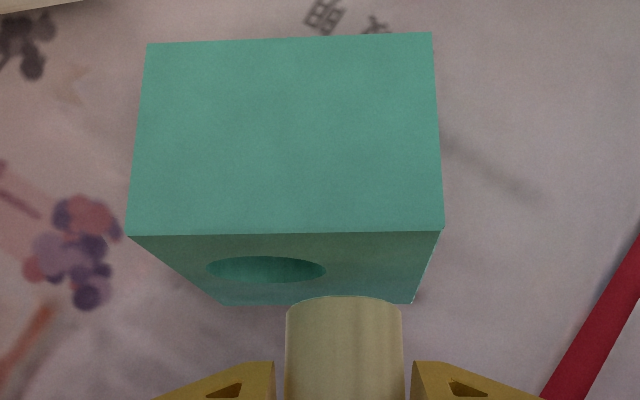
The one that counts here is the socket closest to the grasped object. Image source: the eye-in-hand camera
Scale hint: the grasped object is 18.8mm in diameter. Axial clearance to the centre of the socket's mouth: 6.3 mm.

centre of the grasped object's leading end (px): (343, 311)
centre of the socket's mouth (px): (266, 270)
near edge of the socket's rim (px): (262, 255)
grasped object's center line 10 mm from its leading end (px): (344, 373)
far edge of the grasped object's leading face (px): (340, 326)
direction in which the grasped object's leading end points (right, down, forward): [0.01, -0.89, 0.45]
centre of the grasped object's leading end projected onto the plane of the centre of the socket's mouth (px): (343, 274)
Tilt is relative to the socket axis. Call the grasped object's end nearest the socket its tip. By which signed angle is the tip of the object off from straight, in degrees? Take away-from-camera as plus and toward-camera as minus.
+7.0°
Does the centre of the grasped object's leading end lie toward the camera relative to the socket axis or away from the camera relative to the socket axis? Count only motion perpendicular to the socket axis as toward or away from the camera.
away
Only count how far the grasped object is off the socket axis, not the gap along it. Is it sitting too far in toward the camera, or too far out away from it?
Too far out away from it
